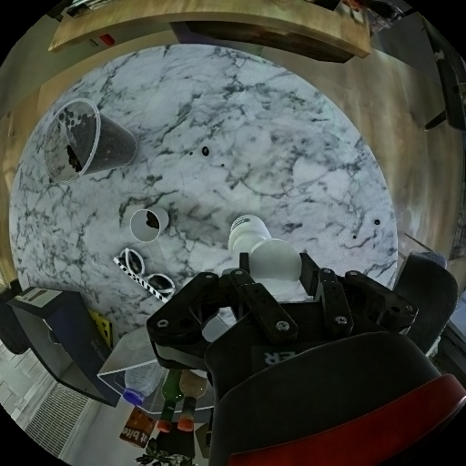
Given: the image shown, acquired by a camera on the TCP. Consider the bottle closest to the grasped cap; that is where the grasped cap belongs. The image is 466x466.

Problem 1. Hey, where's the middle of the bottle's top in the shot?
x=252, y=254

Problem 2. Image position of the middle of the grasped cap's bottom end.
x=272, y=264

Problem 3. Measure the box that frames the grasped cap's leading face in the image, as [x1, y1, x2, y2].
[245, 238, 298, 289]

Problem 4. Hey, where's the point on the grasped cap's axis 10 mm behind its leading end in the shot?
x=274, y=267

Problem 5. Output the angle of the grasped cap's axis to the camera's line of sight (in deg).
17°

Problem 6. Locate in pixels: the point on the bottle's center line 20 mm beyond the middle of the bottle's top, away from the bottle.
x=253, y=262

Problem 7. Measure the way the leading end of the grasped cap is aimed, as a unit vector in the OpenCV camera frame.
[0.03, -0.09, 1.00]

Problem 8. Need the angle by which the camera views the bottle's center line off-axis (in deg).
22°

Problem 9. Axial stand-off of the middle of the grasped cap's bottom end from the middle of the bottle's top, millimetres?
Unclear at this size: roughly 16 to 38 mm. A closer look would help.

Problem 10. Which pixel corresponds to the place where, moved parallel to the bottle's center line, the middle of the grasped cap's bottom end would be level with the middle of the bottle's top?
x=267, y=250

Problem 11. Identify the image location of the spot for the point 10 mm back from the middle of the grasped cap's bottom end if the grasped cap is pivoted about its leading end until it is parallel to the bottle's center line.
x=274, y=269
